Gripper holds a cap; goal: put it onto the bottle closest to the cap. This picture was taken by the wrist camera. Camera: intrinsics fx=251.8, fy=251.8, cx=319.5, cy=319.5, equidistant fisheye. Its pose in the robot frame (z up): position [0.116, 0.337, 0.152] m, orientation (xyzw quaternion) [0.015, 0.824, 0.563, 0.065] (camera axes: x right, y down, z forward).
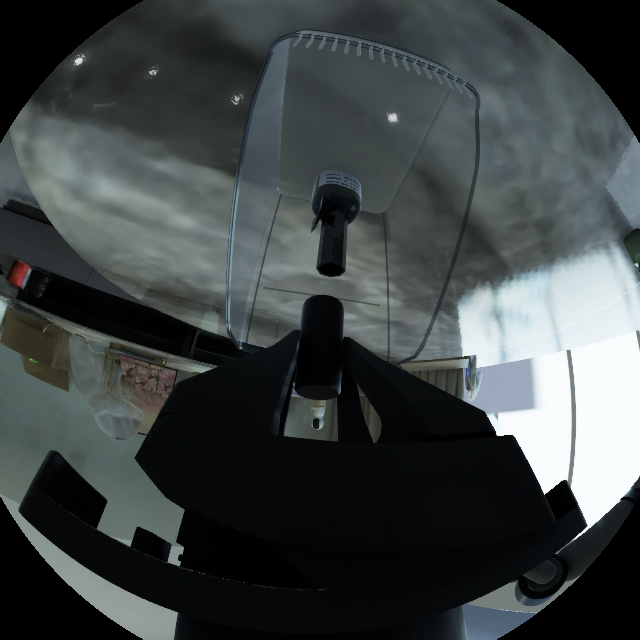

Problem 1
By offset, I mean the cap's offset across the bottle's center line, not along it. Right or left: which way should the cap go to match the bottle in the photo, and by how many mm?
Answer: Right, 2 mm
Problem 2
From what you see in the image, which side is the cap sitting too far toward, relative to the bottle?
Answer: The left
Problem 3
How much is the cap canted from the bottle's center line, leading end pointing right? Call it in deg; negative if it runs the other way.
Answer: -1
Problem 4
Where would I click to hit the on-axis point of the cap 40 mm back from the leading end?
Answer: x=317, y=384
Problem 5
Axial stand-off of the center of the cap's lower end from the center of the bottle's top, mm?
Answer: 25 mm
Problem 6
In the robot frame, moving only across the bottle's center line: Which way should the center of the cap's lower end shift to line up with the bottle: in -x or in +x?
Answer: -x
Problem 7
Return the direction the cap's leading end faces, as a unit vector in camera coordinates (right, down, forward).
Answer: [0.06, -0.79, 0.61]
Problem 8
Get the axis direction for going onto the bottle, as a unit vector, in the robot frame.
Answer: [0.00, 0.00, -1.00]
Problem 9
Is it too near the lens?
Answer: Yes
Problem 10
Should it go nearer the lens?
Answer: No
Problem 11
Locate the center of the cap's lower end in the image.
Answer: x=323, y=308
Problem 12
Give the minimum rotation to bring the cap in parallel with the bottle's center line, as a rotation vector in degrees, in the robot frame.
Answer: [-16, 3, 0]
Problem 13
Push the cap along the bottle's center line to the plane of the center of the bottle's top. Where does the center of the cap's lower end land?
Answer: x=327, y=266
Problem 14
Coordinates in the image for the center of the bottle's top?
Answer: x=330, y=269
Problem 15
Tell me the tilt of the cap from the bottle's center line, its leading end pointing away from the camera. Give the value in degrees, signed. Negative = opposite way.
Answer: 17
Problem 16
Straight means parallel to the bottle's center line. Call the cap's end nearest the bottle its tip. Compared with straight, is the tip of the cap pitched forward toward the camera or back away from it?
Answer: The tip is pitched back away from the camera.
